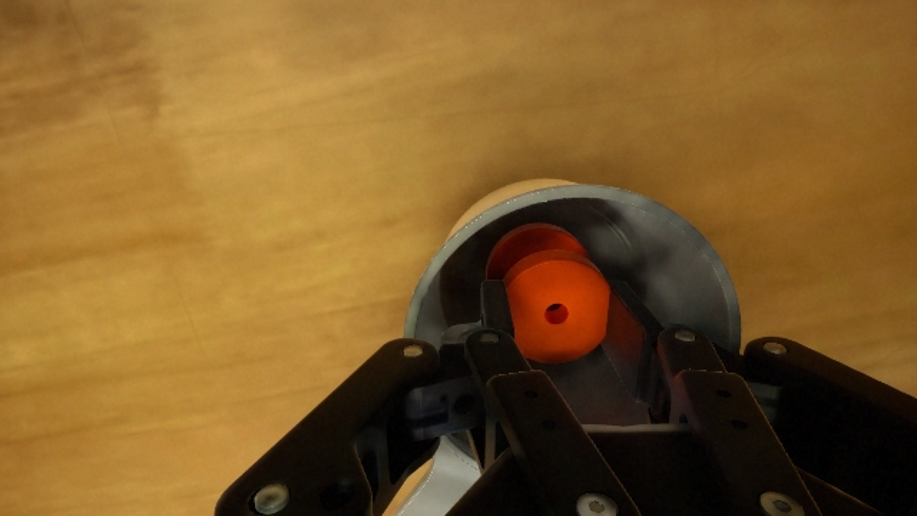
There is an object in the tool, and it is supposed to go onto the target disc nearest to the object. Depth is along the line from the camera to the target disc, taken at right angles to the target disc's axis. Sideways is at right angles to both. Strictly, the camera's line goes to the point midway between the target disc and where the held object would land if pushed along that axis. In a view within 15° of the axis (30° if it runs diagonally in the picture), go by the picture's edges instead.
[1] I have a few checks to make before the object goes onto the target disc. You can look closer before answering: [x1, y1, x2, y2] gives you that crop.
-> [440, 200, 660, 420]
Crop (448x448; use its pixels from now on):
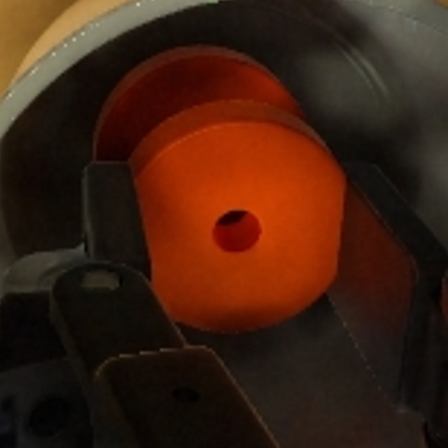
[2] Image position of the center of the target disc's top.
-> (203, 165)
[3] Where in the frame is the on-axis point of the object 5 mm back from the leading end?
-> (231, 217)
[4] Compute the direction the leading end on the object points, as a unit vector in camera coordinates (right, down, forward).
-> [0.00, -0.35, 0.94]
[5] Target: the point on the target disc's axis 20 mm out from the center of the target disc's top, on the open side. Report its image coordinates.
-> (222, 208)
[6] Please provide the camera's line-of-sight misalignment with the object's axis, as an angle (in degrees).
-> 27°
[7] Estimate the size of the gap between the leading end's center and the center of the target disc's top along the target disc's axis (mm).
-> 5.5 mm
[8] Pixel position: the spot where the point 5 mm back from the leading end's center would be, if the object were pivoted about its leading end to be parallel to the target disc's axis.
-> (231, 215)
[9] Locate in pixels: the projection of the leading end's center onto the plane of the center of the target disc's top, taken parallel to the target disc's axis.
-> (221, 192)
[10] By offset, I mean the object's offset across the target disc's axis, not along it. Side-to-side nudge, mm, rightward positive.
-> -0.9 mm
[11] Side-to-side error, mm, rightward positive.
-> 0.9 mm
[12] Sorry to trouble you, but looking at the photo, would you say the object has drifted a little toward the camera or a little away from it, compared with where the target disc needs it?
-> away
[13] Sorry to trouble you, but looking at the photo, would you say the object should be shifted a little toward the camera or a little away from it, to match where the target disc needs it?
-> toward
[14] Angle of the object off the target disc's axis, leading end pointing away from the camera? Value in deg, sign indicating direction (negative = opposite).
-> -4
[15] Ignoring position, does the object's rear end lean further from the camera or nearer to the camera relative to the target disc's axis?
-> Further
